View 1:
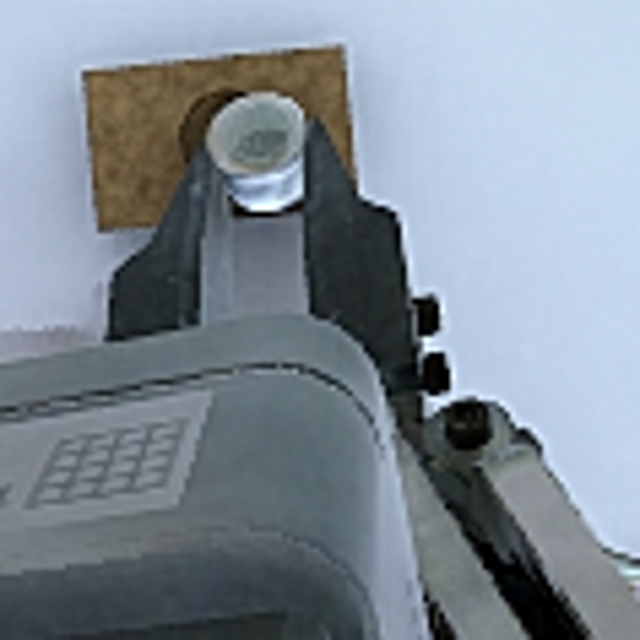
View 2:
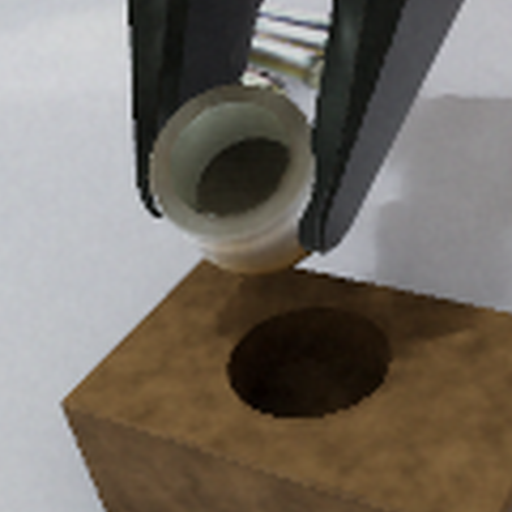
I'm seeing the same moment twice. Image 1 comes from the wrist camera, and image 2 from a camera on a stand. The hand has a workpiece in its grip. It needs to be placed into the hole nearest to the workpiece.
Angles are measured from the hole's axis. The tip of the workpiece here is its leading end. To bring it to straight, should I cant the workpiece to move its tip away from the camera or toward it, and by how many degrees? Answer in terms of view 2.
Tip toward the camera, 32°
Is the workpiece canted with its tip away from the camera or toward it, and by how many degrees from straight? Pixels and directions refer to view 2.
Tip away from the camera, 32°
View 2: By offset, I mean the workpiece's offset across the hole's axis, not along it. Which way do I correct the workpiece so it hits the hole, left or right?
right
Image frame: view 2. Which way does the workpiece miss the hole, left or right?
left
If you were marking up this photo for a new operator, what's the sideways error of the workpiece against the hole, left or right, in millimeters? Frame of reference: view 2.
Left, 2 mm
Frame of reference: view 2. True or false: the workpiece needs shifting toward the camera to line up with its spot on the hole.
True
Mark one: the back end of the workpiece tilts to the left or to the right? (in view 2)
left
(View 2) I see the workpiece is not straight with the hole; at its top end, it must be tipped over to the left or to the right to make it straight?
It must be tipped to the right.
